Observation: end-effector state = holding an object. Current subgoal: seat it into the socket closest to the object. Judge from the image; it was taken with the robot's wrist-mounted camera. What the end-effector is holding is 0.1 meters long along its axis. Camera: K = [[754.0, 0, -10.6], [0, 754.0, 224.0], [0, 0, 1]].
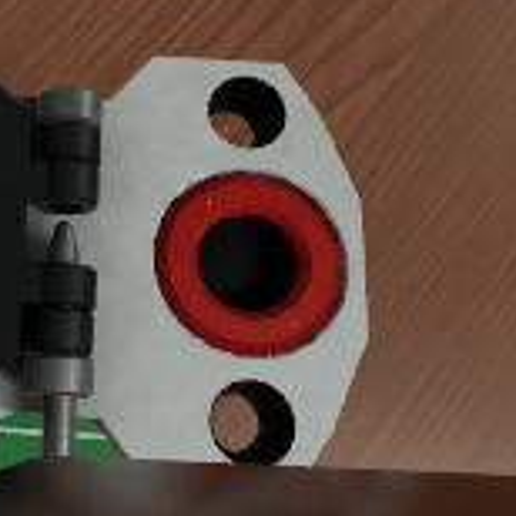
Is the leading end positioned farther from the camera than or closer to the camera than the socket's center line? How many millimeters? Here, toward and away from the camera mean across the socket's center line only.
Unclear from this view: somewhere between 8.0 mm closer and 3.0 mm farther. A closer look or another angle would help.
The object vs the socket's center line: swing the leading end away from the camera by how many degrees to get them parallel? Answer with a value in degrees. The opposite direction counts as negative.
-1
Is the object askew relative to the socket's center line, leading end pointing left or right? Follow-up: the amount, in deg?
1 deg left
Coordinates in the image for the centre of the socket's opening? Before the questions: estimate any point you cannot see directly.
[65, 207]
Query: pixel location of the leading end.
[64, 220]
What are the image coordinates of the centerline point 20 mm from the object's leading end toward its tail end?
[61, 324]
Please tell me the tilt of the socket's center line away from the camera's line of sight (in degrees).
75
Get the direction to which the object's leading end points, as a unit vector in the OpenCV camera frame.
[0.05, -0.97, 0.24]
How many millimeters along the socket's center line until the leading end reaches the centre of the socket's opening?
2.9 mm
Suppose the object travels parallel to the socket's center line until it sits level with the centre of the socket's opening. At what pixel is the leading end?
[64, 205]
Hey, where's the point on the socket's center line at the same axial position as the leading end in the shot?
[64, 222]
